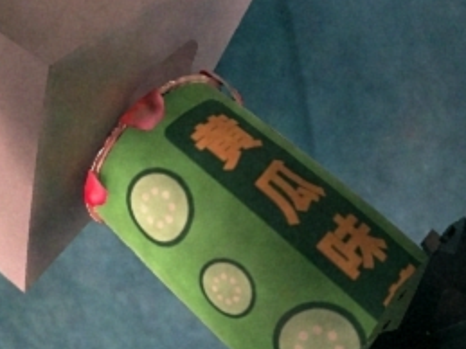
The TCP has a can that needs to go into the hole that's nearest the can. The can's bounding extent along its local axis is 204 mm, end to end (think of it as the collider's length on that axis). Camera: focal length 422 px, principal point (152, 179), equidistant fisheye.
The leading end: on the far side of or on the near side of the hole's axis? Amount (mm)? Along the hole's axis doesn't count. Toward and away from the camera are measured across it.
Hard to tell from this view: probably between 6.0 mm to the near side and 8.0 mm to the far side. I'd look again from closer, or from another side.

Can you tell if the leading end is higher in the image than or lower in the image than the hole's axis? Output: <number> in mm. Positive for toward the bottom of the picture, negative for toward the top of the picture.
6.7

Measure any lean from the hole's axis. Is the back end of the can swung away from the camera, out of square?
No

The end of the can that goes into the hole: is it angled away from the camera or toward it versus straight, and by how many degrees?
Away from the camera, 20°

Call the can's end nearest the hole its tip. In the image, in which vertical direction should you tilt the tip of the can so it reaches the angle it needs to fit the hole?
Down

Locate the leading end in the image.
(159, 151)

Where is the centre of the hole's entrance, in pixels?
(144, 118)

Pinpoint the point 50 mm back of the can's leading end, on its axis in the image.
(261, 239)

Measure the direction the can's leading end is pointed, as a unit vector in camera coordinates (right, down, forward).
[-0.66, -0.61, 0.43]

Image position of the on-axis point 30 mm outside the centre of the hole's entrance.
(207, 163)

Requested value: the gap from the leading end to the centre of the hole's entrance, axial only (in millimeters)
12.9 mm

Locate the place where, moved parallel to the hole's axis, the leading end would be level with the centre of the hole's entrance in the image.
(132, 131)
